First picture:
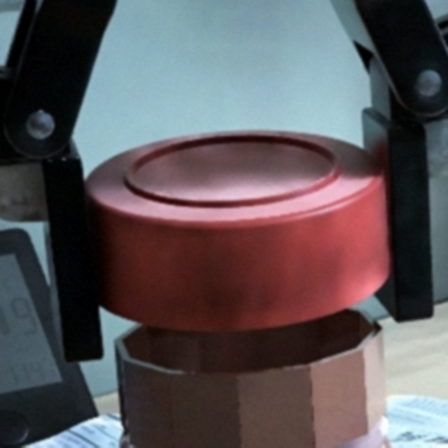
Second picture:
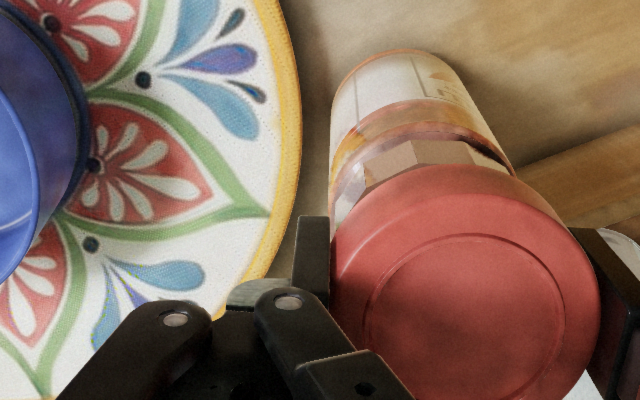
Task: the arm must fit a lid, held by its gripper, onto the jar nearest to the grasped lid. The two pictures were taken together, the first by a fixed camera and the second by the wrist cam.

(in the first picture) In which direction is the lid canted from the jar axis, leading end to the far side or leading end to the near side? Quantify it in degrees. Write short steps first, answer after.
Leading end at (238, 273)
20 mm back along its center line: (232, 170)
If it were straight, that would be at (230, 167)
The difference has a component of 2.4 px to the near side
At about 1.12 px/mm, that's 2.4 / 1.12 = 2.1 mm
Its back end leans asin(2.1 / 20) = 6° that way, so its leading end points to the far side
Answer: Far side, 6°
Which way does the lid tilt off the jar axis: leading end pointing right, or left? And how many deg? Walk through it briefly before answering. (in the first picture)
Leading end at (238, 273)
20 mm back along its center line: (232, 170)
If it were straight, that would be at (230, 167)
The difference has a component of 1.8 px right
At about 5.51 px/mm, that's 1.8 / 5.51 = 0.3 mm
Its back end leans asin(0.3 / 20) = 1° that way, so its leading end points left
Answer: Left, 1°
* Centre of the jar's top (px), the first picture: (248, 333)
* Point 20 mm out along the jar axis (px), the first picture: (240, 229)
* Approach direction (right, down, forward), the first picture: [0.06, 0.97, 0.23]
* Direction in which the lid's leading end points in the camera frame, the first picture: [0.03, 0.94, 0.33]
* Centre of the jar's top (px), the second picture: (436, 259)
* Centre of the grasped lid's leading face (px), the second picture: (447, 285)
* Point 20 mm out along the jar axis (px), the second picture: (449, 304)
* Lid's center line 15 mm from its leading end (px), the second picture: (460, 316)
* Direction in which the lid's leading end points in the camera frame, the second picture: [0.00, -0.30, 0.95]
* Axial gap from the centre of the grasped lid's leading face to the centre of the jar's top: 11.7 mm
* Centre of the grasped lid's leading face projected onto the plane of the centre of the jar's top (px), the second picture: (440, 260)
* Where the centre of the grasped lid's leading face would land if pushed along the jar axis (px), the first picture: (243, 333)
